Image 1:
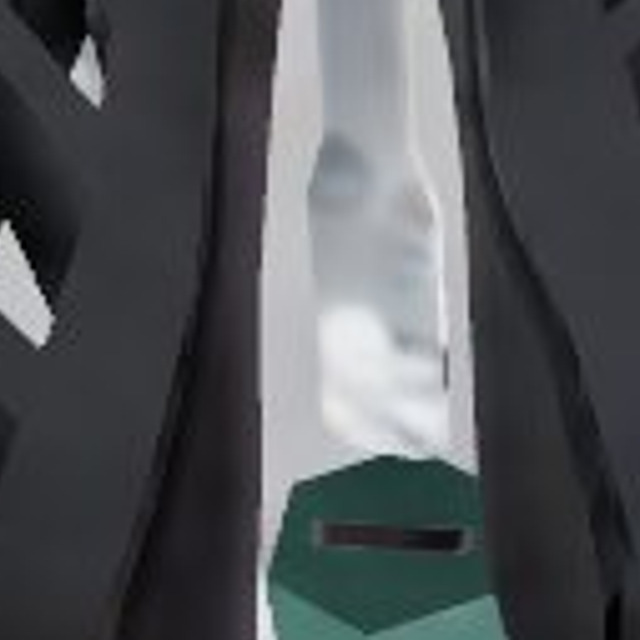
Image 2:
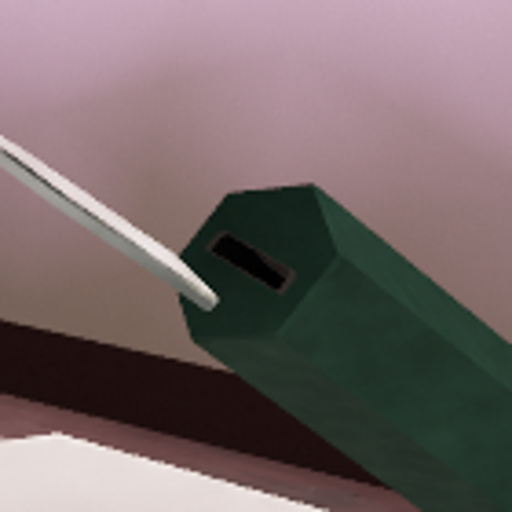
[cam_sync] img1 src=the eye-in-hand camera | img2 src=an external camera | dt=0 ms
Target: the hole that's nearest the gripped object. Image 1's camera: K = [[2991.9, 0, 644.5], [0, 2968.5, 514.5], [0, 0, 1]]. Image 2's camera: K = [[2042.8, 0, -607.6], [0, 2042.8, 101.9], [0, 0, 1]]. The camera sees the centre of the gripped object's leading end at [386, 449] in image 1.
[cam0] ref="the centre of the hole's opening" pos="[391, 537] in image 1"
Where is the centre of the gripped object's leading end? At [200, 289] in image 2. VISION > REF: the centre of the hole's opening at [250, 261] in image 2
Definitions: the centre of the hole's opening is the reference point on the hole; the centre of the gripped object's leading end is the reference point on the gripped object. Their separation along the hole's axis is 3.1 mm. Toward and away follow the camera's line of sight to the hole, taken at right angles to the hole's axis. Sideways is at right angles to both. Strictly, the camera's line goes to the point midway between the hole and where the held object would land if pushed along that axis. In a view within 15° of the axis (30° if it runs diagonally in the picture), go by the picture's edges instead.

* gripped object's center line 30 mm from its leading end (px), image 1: [363, 45]
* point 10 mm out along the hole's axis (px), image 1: [374, 419]
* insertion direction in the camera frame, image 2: [0.77, 0.50, 0.39]
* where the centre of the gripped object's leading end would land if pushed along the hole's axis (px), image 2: [223, 306]
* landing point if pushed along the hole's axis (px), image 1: [391, 484]

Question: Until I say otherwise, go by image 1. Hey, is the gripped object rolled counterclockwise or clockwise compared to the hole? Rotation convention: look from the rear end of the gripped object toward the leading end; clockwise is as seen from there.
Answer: clockwise

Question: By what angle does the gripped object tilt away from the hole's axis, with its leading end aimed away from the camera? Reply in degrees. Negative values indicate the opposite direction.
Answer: -1

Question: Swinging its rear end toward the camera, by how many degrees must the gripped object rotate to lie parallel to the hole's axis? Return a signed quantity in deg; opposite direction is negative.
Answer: 1

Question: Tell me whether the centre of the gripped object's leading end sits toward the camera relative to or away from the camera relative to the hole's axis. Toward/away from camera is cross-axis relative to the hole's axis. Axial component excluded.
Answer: away

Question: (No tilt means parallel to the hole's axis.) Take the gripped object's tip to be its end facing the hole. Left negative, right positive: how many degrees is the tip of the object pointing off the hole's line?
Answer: -3°

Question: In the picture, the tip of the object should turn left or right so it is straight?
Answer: right

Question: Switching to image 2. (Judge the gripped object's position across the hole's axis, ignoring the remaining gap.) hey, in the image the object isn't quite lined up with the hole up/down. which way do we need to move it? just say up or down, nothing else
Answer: up

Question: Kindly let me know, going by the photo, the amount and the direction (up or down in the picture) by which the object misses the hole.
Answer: Down, 4 mm

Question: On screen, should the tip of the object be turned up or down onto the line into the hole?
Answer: down

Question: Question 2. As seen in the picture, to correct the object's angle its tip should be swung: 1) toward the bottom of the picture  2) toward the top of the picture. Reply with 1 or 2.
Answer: 1
